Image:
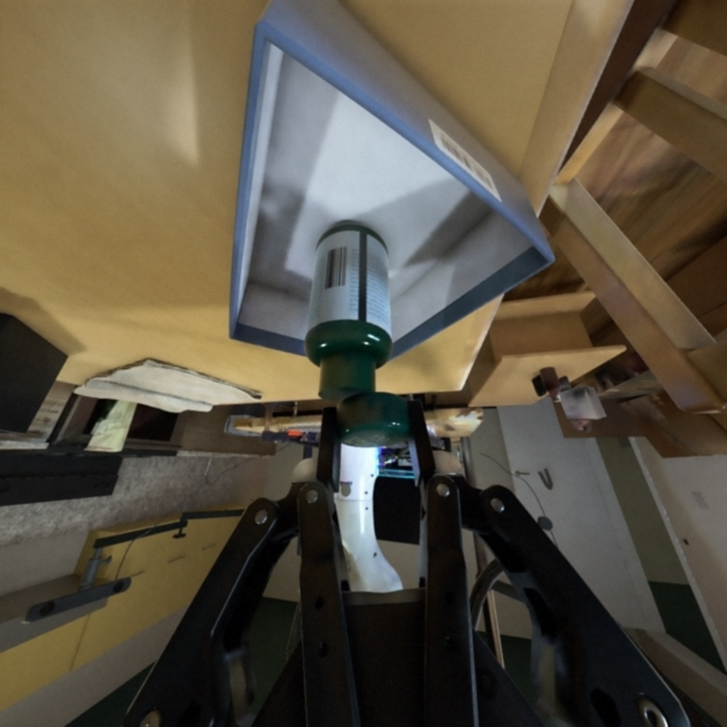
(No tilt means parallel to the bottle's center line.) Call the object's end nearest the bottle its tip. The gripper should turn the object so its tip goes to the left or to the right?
So the tip goes to the right.
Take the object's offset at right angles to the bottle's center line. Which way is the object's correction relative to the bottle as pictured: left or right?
Left
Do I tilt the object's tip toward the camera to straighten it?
Yes.
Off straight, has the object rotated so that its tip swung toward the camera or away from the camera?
Away from the camera
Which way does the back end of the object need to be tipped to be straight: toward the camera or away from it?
The back end needs to be tipped away from the camera.
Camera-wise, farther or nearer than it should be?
Farther
